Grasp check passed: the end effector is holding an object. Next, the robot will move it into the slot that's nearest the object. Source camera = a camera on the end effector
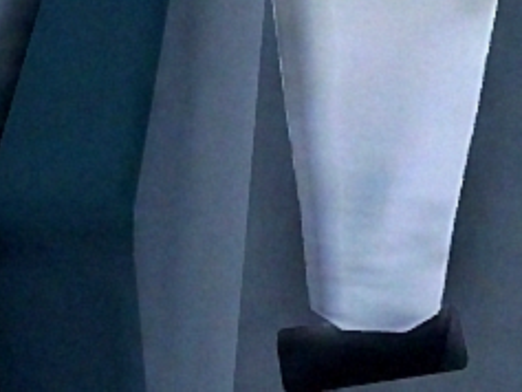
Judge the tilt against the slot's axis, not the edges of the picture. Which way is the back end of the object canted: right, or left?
It's canted left.
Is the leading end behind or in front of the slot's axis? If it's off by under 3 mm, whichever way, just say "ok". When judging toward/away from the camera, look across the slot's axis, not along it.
ok
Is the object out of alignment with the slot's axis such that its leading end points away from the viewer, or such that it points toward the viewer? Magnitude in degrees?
toward, 0.5 deg
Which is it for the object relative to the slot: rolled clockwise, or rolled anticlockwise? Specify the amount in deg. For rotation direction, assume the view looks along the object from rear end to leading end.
clockwise, 11.8 deg
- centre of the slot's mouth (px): [372, 349]
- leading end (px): [374, 315]
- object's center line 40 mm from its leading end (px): [383, 17]
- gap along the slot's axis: 2 mm
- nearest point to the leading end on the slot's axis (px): [374, 336]
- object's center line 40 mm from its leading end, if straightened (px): [422, 28]
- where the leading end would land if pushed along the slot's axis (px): [372, 327]
